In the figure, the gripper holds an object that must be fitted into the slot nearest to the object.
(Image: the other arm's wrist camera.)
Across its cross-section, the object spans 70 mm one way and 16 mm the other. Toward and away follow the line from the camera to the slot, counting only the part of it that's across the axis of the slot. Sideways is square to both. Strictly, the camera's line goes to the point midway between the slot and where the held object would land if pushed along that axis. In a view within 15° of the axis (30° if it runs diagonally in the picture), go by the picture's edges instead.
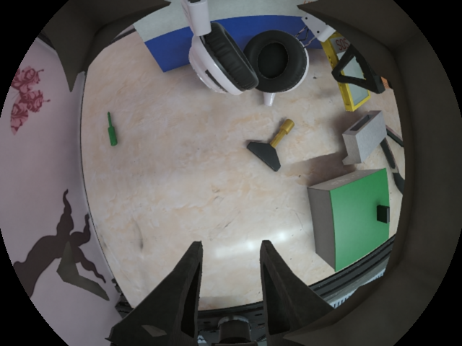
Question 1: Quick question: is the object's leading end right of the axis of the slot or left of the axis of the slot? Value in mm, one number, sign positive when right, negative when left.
3.5
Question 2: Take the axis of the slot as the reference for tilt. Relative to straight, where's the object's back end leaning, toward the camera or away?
It's leaning toward the camera.
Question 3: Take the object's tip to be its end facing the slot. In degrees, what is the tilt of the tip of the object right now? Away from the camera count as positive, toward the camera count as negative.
+3.5°
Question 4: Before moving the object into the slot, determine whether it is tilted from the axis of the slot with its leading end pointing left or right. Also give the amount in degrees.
5.3 deg left
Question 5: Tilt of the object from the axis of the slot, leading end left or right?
Left
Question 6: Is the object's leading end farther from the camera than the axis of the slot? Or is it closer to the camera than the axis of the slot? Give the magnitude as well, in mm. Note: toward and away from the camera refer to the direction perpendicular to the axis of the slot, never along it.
Hard to tell from this view: probably between 7.0 mm closer and 14.0 mm farther. A closer look or another angle would help.
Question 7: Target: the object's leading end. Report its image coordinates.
(359, 103)
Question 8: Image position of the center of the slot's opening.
(362, 122)
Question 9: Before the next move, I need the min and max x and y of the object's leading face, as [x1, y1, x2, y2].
[345, 97, 371, 111]
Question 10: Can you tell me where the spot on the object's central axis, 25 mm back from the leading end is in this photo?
(355, 89)
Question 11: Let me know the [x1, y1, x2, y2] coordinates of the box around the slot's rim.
[349, 114, 374, 131]
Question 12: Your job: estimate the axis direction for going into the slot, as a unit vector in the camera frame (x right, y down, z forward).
[0.51, 0.80, 0.31]
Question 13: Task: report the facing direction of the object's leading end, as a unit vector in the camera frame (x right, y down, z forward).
[0.49, 0.77, 0.41]
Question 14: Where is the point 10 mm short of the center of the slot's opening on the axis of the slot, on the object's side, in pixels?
(361, 116)
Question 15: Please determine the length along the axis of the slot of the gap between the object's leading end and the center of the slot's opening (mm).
33.0
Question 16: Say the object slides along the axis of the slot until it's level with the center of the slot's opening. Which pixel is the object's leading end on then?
(364, 121)
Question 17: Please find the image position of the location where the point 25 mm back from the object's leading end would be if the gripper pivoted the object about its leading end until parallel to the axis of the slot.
(354, 89)
